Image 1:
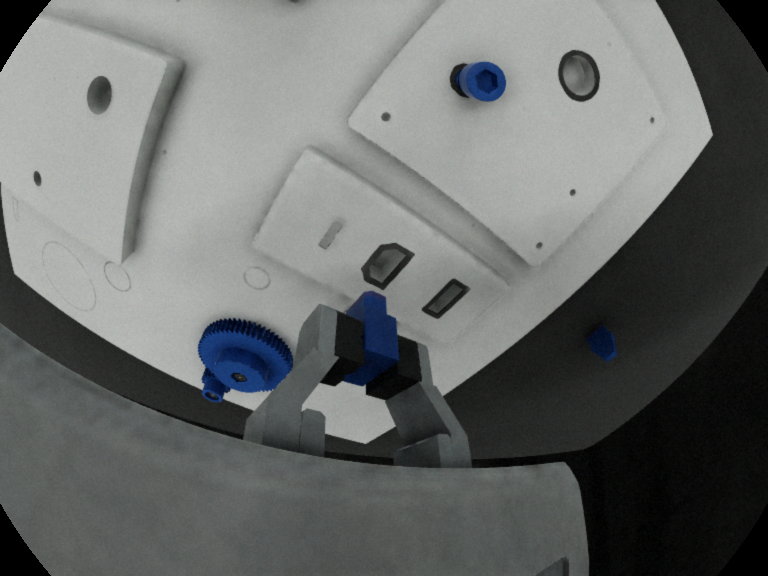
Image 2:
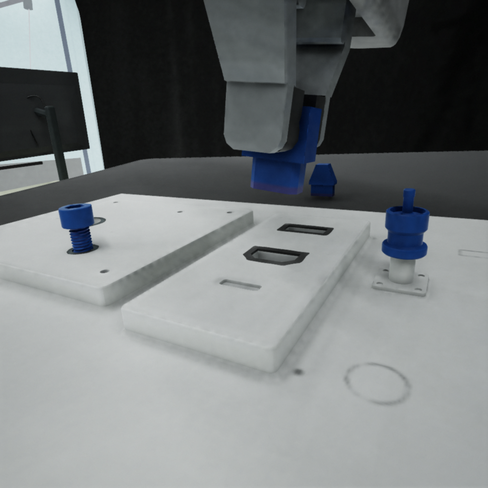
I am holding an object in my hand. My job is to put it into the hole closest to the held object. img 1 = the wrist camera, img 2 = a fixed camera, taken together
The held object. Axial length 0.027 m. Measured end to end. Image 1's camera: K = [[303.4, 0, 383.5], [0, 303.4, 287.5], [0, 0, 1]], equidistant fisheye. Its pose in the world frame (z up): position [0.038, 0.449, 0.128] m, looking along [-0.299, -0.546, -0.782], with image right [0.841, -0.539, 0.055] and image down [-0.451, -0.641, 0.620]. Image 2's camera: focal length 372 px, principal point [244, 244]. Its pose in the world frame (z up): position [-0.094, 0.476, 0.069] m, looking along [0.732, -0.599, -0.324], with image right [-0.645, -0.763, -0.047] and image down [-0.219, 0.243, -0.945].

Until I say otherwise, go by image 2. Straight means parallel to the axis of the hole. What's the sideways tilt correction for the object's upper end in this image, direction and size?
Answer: Left, 7°
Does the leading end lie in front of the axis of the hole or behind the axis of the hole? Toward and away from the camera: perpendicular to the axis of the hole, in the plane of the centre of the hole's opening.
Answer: in front
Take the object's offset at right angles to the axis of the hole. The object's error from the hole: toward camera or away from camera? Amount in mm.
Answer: Toward camera, 9.3 mm.
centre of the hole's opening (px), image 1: [385, 265]
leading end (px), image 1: [364, 305]
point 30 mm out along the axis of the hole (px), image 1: [389, 311]
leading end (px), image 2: [275, 189]
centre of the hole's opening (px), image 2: [273, 255]
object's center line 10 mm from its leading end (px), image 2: [278, 159]
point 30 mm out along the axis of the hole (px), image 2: [271, 177]
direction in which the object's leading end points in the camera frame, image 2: [-0.08, 0.94, 0.32]
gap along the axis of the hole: 27.2 mm
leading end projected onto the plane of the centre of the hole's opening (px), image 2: [276, 264]
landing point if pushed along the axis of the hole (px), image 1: [363, 264]
